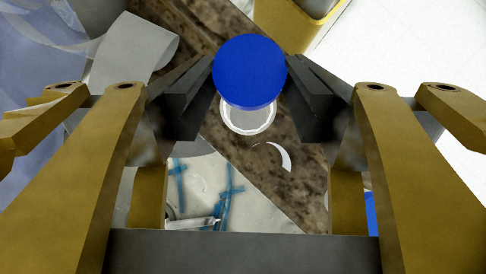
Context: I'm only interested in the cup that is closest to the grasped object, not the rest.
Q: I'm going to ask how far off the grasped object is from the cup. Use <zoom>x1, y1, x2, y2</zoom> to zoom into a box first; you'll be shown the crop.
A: <zoom>160, 0, 320, 160</zoom>
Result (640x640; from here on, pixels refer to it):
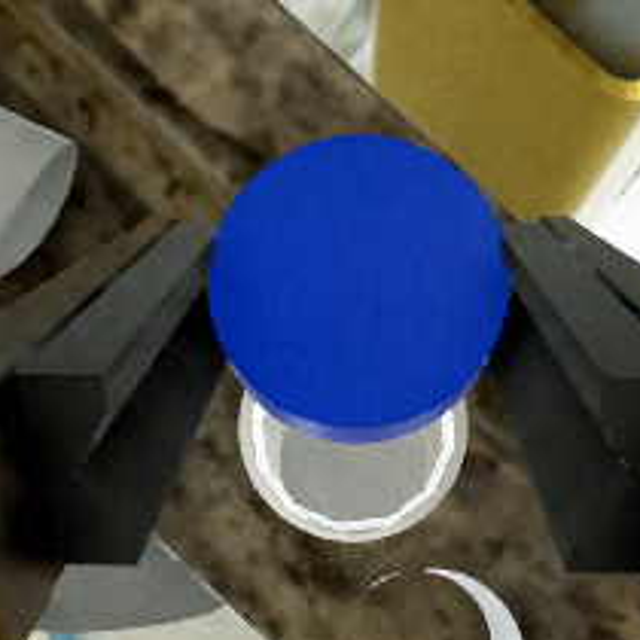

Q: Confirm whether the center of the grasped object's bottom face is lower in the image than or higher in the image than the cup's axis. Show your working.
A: Bottom at [357, 305], cup at [352, 428]
Gap along the axis ≈ 23.2 mm
Pushed straight on, it lands at [356, 345]
Its miss has a component of 83.7 px up in the image
Scale that way ≈ 5.17 px/mm
Offset = 83.7 / 5.17 = 16.2 mm
Answer: Higher

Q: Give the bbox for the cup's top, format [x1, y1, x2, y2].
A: [253, 328, 453, 528]

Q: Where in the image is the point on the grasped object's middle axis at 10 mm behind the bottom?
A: [357, 278]

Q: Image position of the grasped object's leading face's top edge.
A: [357, 171]

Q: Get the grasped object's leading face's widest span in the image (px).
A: 281 px

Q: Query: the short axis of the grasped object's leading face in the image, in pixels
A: 270 px

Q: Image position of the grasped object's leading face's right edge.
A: [499, 303]

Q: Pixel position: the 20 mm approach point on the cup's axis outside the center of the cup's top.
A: [353, 409]

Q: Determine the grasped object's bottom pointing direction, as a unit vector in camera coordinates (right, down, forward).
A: [0.03, 0.08, 1.00]

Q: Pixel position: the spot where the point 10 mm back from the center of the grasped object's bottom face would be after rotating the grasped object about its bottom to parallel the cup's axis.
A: [358, 283]
